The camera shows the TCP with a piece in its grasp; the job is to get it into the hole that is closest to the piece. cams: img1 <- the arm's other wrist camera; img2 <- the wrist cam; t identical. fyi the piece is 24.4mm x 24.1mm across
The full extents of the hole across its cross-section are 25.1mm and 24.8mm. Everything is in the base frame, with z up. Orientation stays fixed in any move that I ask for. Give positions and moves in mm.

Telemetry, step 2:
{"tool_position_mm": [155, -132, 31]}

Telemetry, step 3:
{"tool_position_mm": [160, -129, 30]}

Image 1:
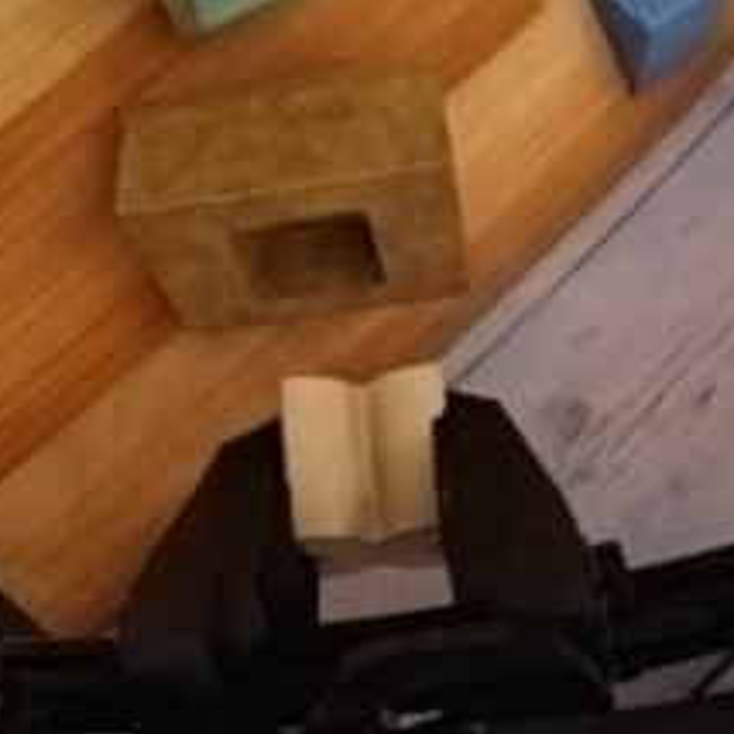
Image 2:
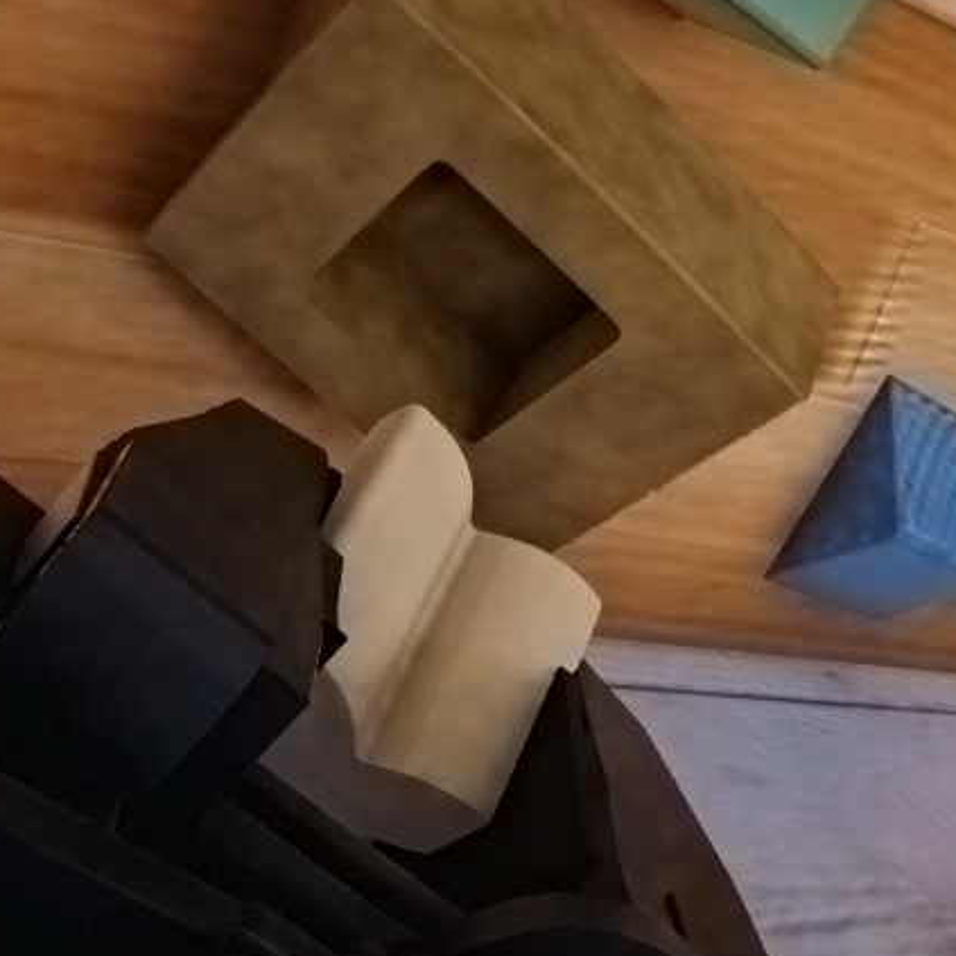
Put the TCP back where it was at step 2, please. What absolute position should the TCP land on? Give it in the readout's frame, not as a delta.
[155, -132, 31]
